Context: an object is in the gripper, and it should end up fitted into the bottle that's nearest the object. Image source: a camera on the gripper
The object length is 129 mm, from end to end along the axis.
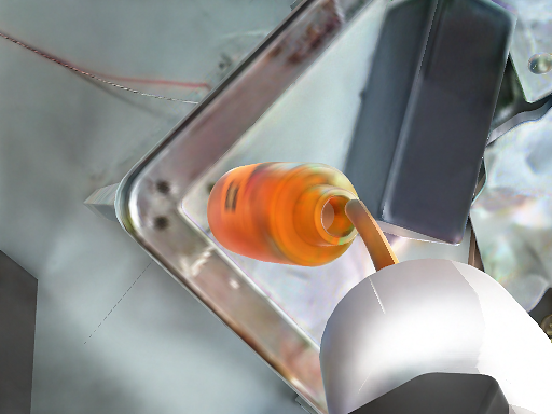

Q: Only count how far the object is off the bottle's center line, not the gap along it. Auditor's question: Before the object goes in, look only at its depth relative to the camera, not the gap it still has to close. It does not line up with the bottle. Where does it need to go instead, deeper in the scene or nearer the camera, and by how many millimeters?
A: Deeper in the scene, 4.2 mm
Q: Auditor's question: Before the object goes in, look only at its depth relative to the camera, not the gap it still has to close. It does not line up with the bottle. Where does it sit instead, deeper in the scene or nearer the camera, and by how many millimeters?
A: Nearer the camera, 4.2 mm
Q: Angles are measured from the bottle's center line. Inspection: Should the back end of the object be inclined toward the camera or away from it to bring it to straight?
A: The back end should be inclined 21° away from the camera.
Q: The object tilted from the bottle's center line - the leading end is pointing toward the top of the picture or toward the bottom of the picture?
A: up
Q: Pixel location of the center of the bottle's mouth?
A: (339, 216)
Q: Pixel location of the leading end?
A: (354, 208)
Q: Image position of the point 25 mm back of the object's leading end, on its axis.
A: (367, 231)
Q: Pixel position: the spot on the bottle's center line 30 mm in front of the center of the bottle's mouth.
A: (386, 219)
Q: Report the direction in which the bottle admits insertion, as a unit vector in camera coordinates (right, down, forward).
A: [-0.38, -0.02, 0.92]
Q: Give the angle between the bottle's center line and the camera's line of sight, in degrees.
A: 29°
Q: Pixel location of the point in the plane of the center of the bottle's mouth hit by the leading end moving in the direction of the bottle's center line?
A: (329, 207)
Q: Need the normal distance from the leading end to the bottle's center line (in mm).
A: 5.2 mm
